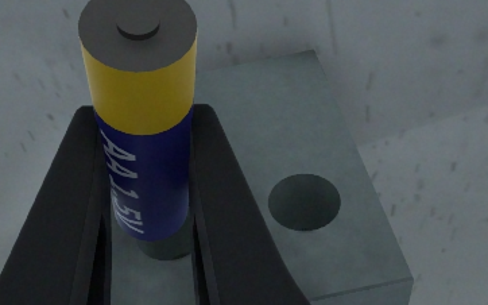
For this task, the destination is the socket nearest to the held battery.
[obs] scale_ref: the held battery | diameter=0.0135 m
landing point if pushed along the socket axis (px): (162, 239)
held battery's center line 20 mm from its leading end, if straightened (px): (124, 133)
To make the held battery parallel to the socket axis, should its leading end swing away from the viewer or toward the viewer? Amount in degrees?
toward, 14.6°
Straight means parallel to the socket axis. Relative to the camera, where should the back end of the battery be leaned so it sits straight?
Away from the camera
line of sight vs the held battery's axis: 25.7°
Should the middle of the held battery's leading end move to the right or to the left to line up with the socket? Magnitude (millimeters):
right, 2 mm
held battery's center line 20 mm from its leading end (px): (147, 152)
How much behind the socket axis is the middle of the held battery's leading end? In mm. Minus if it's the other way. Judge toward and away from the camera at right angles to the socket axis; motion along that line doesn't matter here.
-2
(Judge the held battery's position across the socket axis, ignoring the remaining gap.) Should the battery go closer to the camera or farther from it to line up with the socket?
Farther
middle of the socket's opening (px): (171, 229)
